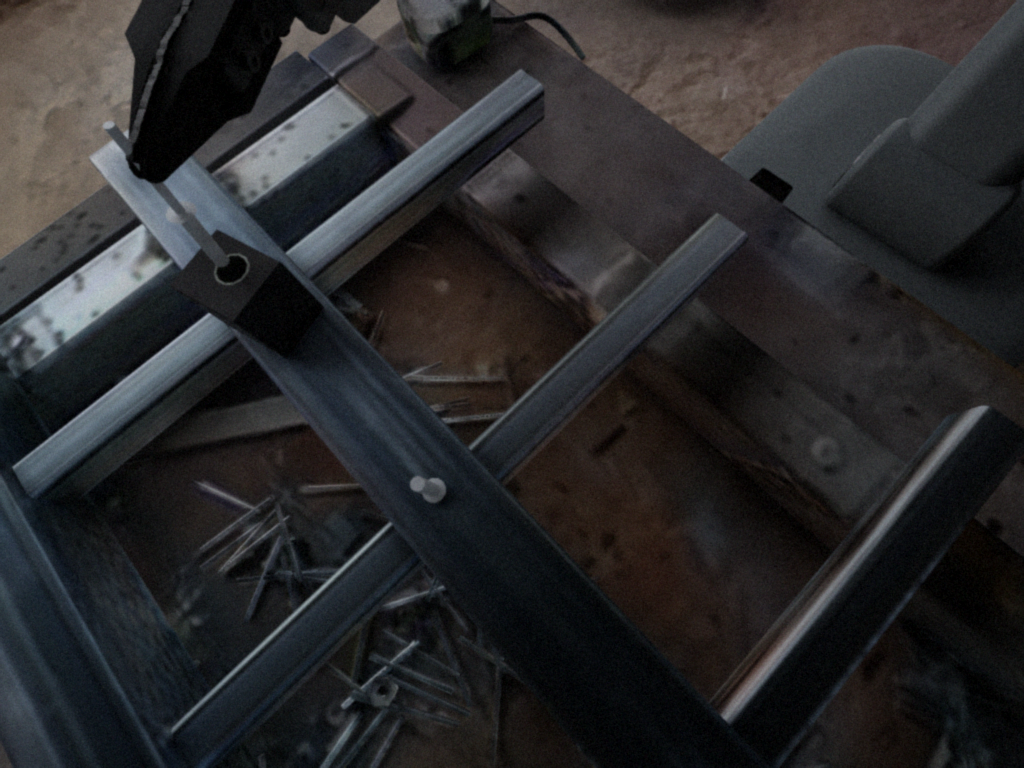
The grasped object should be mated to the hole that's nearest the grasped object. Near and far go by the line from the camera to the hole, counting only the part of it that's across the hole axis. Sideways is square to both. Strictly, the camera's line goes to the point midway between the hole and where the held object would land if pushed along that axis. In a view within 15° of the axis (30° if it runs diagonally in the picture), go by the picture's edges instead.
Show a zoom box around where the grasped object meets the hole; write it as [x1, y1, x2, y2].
[110, 160, 270, 320]
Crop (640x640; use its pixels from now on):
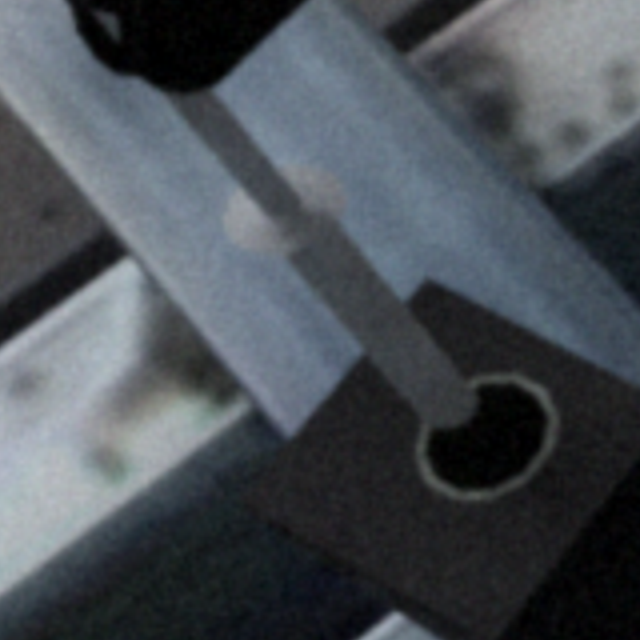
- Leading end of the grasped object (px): (450, 407)
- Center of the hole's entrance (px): (486, 436)
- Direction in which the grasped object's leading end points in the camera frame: [-0.04, 0.39, 0.92]
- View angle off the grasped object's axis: 46°
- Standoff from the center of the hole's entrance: 1 mm
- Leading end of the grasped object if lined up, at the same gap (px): (480, 431)
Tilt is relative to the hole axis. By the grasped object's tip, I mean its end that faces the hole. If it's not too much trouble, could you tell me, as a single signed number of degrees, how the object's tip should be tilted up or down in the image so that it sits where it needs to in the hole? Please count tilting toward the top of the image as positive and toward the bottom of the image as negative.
+8°
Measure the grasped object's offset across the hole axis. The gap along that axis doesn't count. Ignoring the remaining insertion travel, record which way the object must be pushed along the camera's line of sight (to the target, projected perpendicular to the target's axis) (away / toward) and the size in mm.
Toward, 4 mm
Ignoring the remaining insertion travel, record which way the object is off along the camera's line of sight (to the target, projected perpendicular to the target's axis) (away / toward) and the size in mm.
Away, 4 mm
